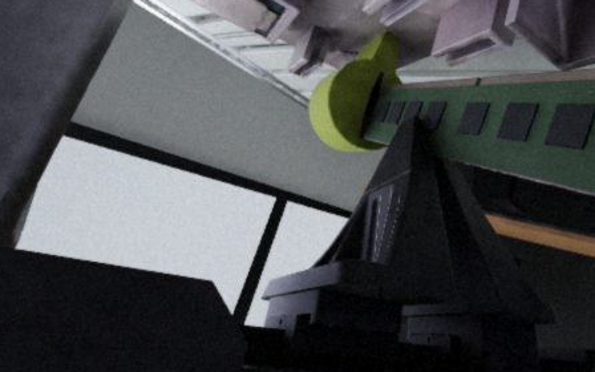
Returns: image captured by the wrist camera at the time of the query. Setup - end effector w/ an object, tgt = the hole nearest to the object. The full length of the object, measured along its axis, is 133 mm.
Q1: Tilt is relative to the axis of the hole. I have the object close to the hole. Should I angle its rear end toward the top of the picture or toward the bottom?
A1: Top
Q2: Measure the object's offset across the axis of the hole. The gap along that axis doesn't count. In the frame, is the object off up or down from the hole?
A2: down
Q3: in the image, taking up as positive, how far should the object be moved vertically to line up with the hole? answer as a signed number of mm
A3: +4.2 mm
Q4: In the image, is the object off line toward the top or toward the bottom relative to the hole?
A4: Toward the bottom
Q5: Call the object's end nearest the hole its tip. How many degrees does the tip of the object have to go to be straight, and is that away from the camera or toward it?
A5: 5.8°, toward the camera
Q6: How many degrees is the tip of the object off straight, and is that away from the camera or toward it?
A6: 5.8°, away from the camera
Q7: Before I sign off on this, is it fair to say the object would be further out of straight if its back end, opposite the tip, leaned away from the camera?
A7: No
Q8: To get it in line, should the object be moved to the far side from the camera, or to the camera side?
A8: To the far side from the camera, 2.1 mm.
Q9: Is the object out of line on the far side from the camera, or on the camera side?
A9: On the camera side, 2.1 mm.
